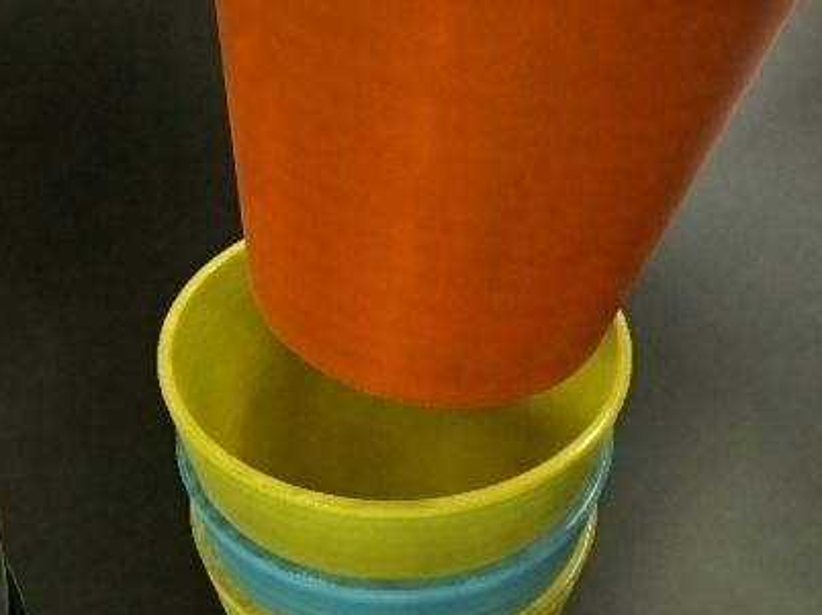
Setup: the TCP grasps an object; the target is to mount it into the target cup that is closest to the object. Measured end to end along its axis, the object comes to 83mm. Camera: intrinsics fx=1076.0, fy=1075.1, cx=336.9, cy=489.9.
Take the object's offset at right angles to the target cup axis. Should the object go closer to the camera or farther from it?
Farther
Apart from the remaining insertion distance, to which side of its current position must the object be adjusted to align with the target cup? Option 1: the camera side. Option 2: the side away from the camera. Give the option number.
2
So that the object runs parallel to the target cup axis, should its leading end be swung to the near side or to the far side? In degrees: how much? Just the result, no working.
1° to the far side
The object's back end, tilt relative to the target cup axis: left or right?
right
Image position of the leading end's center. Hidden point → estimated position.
(426,292)
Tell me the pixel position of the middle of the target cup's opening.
(392,335)
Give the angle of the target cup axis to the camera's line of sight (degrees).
50
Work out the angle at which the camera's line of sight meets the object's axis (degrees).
54
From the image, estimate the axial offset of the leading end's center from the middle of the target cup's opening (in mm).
12.2
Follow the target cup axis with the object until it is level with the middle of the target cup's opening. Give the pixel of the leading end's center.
(424,352)
